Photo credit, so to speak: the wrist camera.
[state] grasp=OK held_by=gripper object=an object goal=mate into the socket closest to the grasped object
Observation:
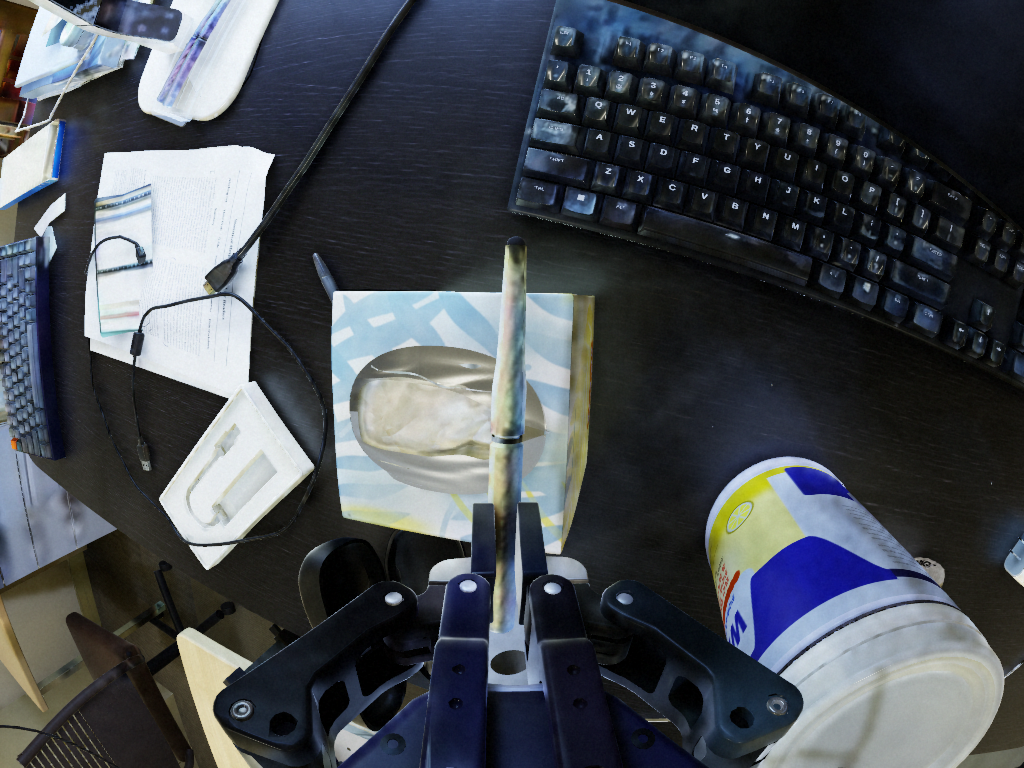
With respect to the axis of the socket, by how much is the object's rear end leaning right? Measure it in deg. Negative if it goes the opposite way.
10

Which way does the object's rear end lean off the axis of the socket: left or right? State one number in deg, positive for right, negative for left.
10

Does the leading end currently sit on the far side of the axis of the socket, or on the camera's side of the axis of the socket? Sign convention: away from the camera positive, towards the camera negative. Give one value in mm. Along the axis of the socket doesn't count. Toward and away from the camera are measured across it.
-0.2

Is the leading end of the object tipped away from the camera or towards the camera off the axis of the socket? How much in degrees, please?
away, 1°

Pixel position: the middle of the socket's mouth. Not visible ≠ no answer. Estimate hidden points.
[510, 662]

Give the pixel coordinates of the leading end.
[499, 626]

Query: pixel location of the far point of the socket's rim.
[508, 650]

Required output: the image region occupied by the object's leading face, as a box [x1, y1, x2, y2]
[484, 618, 514, 635]

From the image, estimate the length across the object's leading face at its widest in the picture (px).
30 px

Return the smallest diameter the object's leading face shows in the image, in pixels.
17 px

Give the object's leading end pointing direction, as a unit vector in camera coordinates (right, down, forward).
[-0.04, 0.99, 0.14]

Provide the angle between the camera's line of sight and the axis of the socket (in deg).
51°

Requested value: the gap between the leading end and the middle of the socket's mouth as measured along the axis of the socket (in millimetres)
18.6 mm

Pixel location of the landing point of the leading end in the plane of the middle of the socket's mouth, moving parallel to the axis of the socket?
[506, 663]

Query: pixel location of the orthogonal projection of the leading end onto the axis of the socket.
[503, 625]
